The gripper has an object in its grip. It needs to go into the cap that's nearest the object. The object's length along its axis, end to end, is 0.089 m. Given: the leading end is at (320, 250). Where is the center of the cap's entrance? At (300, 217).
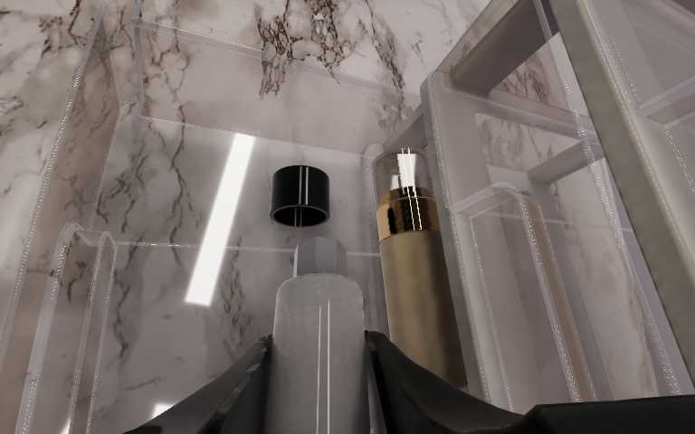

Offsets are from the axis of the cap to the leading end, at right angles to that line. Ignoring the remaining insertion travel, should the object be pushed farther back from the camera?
Yes.
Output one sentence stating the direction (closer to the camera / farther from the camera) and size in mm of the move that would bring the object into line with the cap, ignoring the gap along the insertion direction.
Move it 4.3 mm farther from the camera.
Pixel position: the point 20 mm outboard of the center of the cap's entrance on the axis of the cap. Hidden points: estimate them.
(299, 258)
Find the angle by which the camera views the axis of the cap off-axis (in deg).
68°
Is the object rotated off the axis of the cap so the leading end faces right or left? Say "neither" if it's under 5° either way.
neither
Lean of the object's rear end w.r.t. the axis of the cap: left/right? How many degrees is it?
left, 1°
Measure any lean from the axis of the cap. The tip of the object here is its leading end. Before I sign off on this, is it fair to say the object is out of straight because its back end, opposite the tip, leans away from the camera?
No
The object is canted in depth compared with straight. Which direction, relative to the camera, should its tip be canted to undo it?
Toward the camera
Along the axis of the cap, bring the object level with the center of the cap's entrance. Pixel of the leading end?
(320, 213)
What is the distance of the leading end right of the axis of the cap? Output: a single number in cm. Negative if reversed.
+0.91
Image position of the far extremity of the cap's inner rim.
(300, 226)
